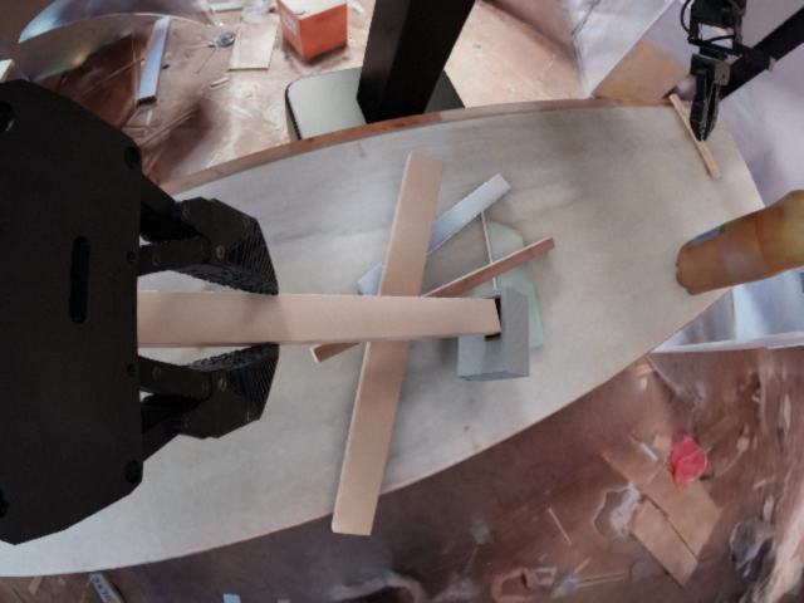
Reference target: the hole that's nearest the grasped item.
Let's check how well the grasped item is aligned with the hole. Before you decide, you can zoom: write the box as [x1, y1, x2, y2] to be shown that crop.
[390, 200, 540, 350]
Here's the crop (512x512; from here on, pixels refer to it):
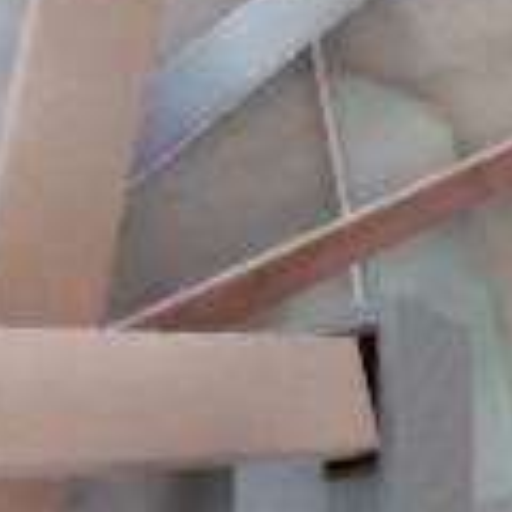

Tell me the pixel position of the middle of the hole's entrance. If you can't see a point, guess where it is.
(351, 402)

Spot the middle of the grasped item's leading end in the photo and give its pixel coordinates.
(352, 397)

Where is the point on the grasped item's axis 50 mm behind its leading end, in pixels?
(195, 400)

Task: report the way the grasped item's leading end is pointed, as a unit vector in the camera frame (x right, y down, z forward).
[0.82, 0.01, 0.58]

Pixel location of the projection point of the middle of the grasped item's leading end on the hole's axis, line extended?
(342, 399)

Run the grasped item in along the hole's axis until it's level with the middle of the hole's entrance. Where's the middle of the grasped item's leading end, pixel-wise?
(362, 401)

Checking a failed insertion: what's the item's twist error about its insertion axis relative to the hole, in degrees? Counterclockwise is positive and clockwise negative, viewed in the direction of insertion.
5°

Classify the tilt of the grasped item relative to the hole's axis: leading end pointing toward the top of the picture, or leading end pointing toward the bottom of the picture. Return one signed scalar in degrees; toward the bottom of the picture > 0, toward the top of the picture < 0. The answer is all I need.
-14

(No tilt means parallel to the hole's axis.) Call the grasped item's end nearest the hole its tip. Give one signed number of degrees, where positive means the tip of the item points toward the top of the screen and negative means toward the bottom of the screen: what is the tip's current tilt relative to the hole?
14

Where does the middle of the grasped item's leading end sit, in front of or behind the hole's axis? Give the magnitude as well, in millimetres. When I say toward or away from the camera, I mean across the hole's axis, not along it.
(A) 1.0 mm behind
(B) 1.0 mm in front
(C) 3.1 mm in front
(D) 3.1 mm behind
C

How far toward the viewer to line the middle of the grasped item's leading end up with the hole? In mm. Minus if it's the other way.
-3.1
